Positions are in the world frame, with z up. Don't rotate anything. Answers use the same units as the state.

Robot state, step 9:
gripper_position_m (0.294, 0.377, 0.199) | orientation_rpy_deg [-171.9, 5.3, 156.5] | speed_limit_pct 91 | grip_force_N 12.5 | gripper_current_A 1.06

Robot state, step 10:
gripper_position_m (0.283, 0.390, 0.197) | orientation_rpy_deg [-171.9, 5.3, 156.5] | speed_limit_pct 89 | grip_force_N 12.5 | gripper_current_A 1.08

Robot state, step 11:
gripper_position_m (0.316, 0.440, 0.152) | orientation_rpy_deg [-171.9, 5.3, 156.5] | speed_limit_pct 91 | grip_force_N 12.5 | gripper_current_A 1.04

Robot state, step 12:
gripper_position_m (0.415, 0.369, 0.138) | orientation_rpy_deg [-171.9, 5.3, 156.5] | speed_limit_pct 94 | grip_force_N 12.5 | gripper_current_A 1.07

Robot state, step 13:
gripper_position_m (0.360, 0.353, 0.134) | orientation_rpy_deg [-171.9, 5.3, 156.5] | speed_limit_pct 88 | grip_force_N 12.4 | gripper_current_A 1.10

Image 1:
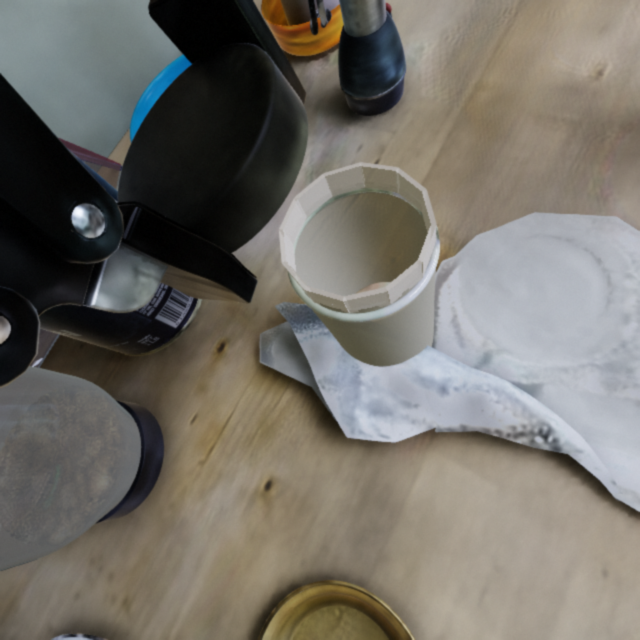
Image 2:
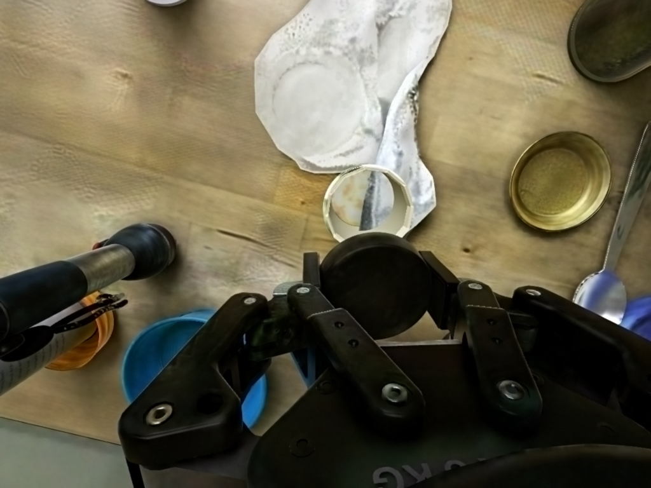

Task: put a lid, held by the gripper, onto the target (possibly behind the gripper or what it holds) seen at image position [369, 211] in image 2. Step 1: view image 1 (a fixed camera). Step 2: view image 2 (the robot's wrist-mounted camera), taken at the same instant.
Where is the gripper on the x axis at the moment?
0.360 m

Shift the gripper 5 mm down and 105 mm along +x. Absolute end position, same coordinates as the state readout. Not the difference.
(0.465, 0.353, 0.129)
